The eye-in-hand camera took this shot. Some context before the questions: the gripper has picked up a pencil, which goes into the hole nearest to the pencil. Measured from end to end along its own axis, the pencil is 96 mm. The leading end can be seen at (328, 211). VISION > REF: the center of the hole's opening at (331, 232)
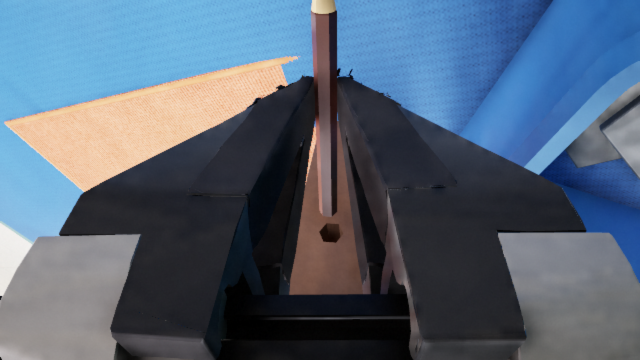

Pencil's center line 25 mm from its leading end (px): (327, 161)
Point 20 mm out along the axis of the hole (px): (326, 203)
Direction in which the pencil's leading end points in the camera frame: [0.02, 0.74, 0.67]
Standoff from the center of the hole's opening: 14.6 mm
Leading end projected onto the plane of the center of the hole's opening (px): (331, 232)
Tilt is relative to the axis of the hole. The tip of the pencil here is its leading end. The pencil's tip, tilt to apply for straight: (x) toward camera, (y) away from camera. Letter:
y
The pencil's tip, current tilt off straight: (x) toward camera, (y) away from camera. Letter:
x
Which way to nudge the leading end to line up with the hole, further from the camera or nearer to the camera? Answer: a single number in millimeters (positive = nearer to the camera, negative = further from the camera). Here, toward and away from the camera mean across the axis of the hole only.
0.2
